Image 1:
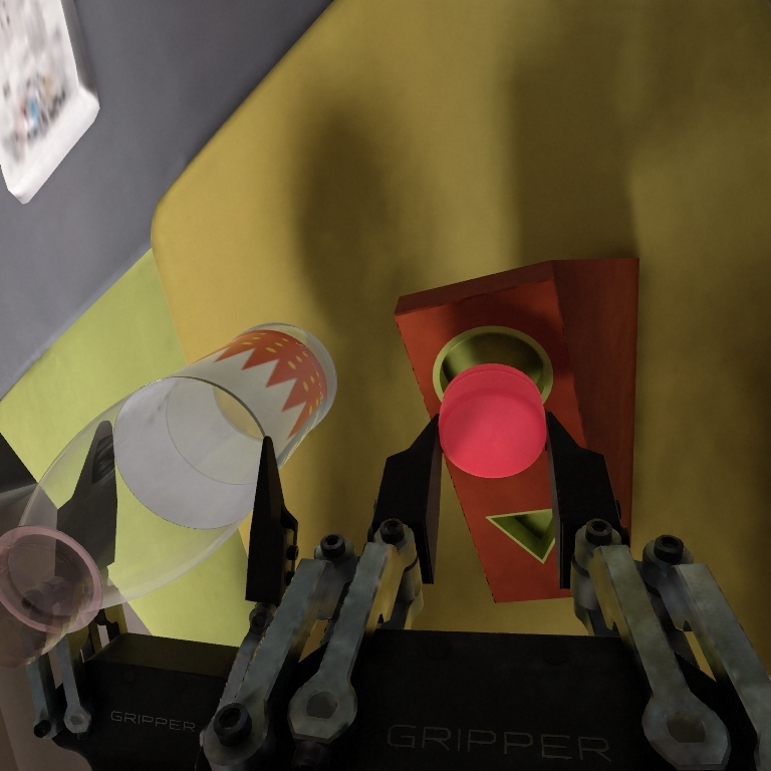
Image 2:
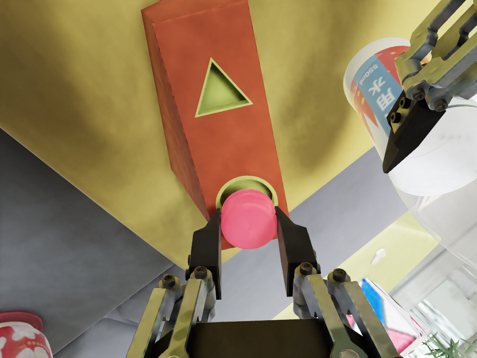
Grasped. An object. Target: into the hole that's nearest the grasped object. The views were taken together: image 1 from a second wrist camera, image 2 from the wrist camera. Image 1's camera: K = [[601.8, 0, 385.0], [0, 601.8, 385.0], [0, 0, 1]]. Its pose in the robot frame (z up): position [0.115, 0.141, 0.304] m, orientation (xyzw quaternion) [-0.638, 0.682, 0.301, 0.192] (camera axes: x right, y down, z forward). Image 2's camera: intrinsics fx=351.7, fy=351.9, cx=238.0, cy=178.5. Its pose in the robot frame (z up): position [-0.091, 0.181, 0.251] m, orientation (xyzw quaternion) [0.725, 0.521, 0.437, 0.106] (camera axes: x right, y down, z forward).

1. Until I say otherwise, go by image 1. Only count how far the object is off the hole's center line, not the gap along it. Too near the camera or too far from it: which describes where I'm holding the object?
Too far from it.

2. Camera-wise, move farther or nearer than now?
Nearer

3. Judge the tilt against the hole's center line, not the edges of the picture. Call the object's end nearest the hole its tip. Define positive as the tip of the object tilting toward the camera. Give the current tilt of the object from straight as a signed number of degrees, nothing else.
-4

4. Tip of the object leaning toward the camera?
No
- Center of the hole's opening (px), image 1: (491, 378)
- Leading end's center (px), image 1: (491, 407)
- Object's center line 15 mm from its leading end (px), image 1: (491, 433)
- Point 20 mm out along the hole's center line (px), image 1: (491, 413)
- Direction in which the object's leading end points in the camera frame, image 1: [0.16, -0.48, 0.86]
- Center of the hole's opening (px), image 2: (246, 204)
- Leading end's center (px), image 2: (248, 211)
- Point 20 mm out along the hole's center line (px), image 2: (248, 220)
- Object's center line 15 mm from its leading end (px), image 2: (249, 225)
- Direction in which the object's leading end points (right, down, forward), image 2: [-0.03, -0.46, 0.89]
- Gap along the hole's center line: 14 mm
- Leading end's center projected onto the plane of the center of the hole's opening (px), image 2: (246, 201)
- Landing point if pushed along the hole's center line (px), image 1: (492, 384)
